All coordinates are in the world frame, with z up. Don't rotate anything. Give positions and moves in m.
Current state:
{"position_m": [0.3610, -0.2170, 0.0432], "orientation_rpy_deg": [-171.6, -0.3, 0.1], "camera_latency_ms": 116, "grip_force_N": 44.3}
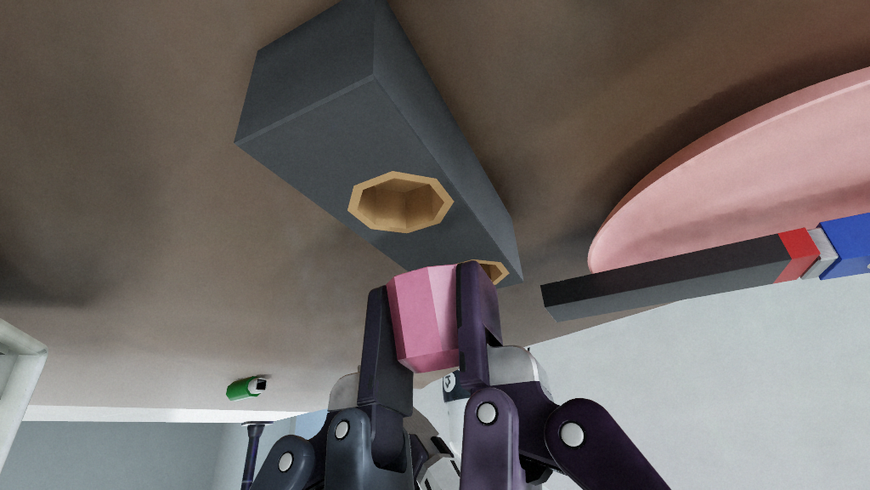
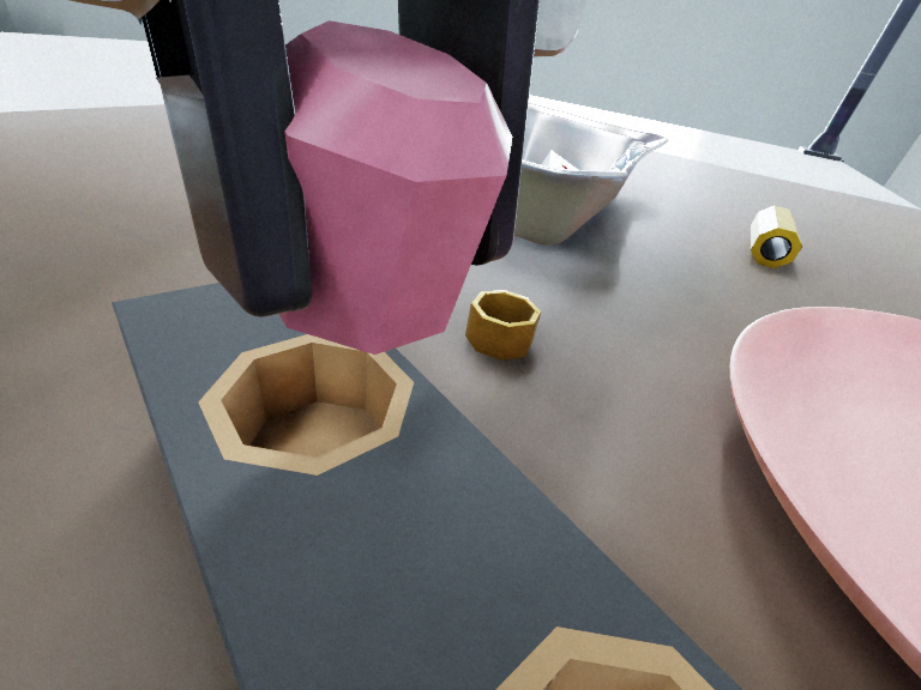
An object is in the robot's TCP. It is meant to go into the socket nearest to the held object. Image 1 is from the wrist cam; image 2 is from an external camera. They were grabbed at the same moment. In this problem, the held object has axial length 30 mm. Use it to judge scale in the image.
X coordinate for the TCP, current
0.3610 m
